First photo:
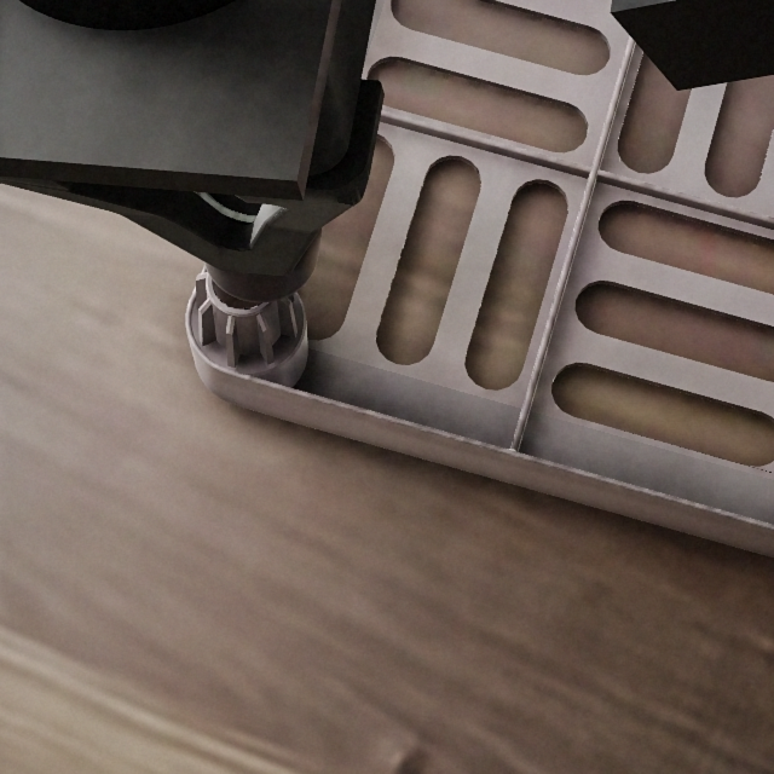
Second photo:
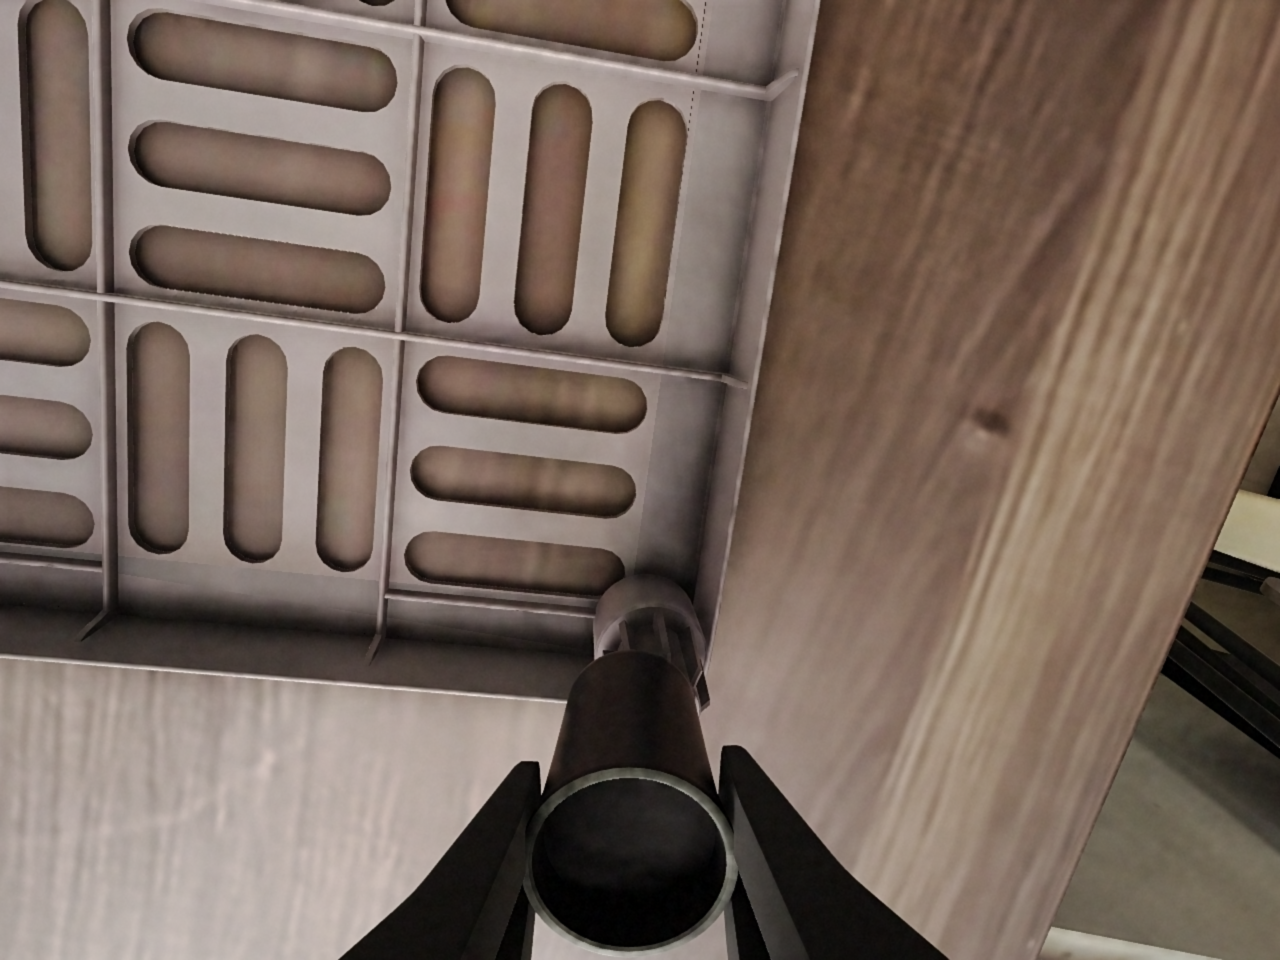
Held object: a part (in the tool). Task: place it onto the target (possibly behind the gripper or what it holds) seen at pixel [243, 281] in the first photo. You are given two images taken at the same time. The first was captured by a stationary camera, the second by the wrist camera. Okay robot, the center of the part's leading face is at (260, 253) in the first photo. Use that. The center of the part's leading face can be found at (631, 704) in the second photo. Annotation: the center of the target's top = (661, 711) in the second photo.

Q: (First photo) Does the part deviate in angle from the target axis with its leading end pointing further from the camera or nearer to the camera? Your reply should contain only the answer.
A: nearer

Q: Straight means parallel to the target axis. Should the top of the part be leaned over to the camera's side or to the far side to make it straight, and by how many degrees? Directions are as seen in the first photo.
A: To the camera's side, 4 degrees.

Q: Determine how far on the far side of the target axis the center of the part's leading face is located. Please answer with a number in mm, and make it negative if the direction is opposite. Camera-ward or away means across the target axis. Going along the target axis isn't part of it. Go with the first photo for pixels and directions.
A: +5.0

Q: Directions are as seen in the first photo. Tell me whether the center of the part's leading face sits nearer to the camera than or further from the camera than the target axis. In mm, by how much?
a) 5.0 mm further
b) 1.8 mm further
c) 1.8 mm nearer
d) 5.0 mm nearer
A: a

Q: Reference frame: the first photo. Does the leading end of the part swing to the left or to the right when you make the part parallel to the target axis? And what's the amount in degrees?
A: 1° right
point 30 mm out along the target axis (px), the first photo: (239, 221)
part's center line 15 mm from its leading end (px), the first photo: (260, 218)
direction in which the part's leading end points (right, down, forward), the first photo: [-0.05, 0.40, 0.92]
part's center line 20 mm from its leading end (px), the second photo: (630, 771)
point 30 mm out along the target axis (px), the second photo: (685, 822)
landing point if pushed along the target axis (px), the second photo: (630, 700)
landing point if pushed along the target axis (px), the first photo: (260, 256)
